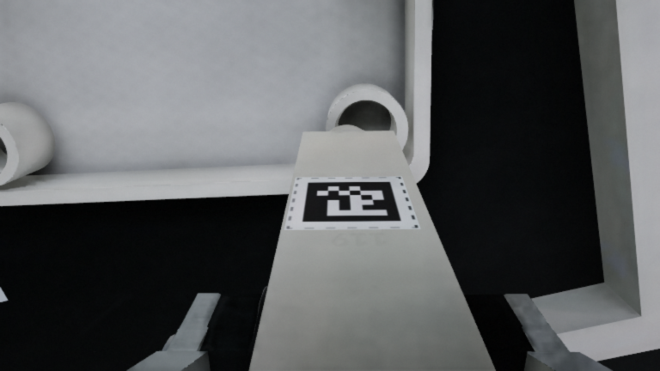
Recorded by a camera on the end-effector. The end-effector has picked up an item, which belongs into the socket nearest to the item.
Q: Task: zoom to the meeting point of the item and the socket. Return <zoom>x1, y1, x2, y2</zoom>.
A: <zoom>230, 50, 420, 240</zoom>
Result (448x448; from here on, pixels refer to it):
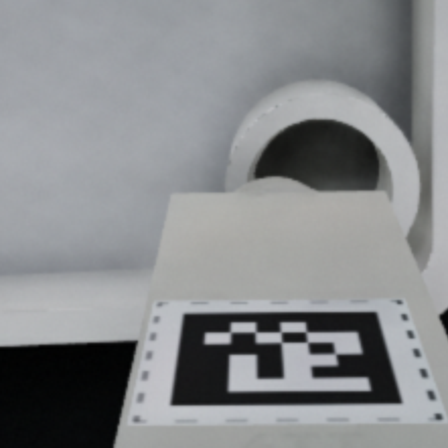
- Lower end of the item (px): (273, 233)
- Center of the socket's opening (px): (319, 192)
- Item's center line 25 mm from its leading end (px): (278, 289)
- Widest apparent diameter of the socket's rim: 145 px
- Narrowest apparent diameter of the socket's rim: 141 px
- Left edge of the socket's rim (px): (246, 191)
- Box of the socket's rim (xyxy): [247, 119, 392, 261]
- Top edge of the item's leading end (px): (274, 174)
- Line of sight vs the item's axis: 19°
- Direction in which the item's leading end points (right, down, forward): [0.01, -0.40, 0.91]
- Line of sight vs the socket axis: 11°

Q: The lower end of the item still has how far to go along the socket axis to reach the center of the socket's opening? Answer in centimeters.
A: Can't tell exactly from nearly end-on: about 0.00 to 0.70 cm. A look from the side would help.
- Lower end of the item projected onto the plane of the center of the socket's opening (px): (273, 230)

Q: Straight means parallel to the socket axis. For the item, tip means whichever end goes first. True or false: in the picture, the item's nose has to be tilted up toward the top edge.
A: False

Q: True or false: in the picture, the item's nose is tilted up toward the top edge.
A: True

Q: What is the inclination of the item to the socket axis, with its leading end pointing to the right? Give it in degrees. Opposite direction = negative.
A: -1

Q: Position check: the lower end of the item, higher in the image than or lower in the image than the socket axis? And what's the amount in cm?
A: 0.66 cm lower

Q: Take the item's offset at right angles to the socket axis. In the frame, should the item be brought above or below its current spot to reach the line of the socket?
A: Above

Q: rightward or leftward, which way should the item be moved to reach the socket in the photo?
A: rightward

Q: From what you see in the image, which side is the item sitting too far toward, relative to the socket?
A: The left
